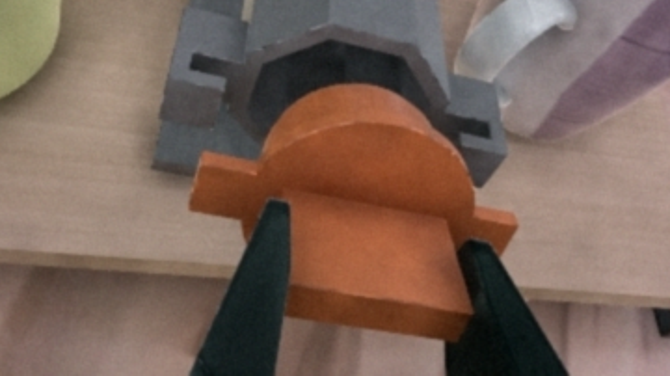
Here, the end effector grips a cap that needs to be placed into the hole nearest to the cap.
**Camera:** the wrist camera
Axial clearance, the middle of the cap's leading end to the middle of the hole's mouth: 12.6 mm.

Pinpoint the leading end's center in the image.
(348, 151)
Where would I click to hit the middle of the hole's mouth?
(337, 108)
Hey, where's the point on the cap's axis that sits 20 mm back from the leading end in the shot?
(358, 212)
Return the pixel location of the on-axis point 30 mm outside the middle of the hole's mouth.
(336, 216)
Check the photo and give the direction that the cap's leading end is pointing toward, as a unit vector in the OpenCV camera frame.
[-0.08, -0.55, 0.83]
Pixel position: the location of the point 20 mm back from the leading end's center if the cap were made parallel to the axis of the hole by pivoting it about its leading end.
(348, 228)
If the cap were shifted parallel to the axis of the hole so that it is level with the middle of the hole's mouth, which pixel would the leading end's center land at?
(348, 109)
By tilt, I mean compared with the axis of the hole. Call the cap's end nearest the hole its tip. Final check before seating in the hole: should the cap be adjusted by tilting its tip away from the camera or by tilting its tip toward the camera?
It should be adjusted by tilting its tip 14° toward the camera.
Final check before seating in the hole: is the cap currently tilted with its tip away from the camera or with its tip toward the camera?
It is tilted with its tip 14° away from the camera.
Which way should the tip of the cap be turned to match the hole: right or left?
Right
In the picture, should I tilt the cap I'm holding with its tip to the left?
No
